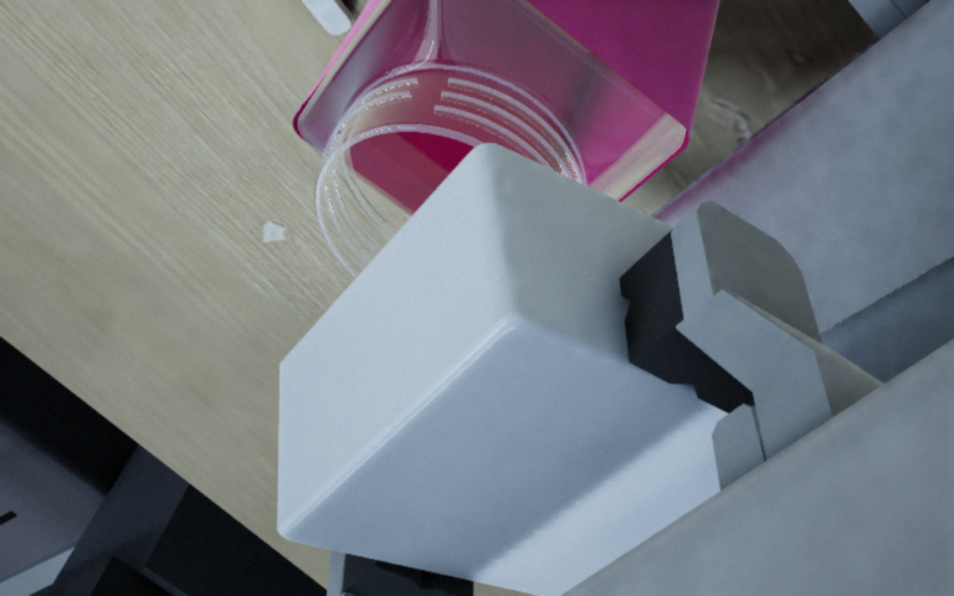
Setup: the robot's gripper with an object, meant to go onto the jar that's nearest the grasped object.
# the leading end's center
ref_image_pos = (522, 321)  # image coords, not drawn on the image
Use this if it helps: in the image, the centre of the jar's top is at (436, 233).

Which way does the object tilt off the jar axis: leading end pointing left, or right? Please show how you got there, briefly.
Leading end at (522, 321)
20 mm back along its center line: (541, 431)
If it were straight, that would be at (489, 420)
The difference has a component of 52.6 px right
At about 7.06 px/mm, that's 52.6 / 7.06 = 7.5 mm
Its back end leans asin(7.5 / 20) = 22° that way, so its leading end points left
So: Left
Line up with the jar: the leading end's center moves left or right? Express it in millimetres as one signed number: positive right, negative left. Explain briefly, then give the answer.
Leading end at (522, 321), jar at (436, 233)
Gap along the axis ≈ 15.4 mm
Pushed straight on, it lands at (543, 255)
Its miss has a component of 108.3 px right
Scale that way ≈ 6.09 px/mm
Offset = 108.3 / 6.09 = 17.8 mm
So: -17.8
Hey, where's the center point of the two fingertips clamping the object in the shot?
(536, 390)
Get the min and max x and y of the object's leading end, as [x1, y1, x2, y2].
[273, 134, 776, 452]
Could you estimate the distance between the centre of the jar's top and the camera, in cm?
18.4 cm
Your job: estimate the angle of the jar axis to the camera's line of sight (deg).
45°
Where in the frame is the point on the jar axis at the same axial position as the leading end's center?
(408, 297)
